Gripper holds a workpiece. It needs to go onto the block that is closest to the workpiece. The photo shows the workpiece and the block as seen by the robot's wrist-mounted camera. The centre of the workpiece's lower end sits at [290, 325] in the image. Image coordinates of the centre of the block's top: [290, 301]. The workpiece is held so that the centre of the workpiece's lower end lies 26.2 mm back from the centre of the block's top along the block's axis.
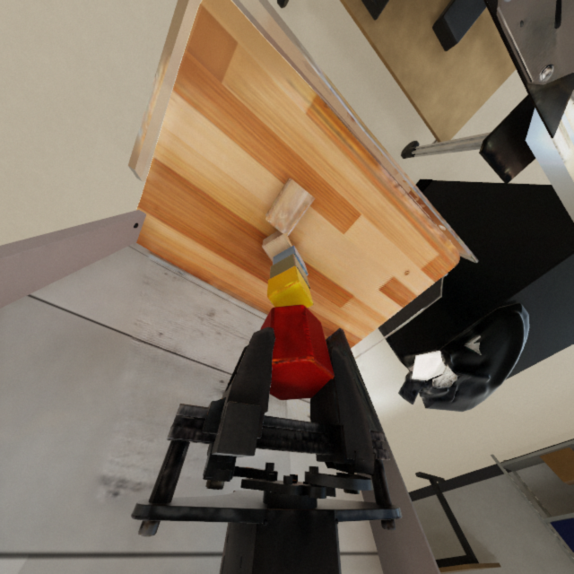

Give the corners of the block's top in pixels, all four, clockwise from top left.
[266, 297], [298, 280], [314, 305], [283, 319]

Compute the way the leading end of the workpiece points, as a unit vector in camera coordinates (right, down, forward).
[-0.03, -0.56, 0.83]

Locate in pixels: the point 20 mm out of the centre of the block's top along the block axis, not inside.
[292, 317]

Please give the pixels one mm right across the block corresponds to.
1.2

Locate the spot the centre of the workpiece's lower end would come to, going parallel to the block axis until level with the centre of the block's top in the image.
[288, 303]

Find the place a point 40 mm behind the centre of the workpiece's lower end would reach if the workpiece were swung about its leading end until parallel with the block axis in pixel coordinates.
[296, 378]

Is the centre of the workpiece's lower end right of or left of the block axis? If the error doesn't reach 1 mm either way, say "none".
left

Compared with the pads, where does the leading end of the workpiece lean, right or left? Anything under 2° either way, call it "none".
none

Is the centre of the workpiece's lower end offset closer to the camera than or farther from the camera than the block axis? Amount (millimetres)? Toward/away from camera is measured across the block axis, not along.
farther, 2.0 mm

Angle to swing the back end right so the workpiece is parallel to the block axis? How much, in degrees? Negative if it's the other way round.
2

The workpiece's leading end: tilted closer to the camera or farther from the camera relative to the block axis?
closer

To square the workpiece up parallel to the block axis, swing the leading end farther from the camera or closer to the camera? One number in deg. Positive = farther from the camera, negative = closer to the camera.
3
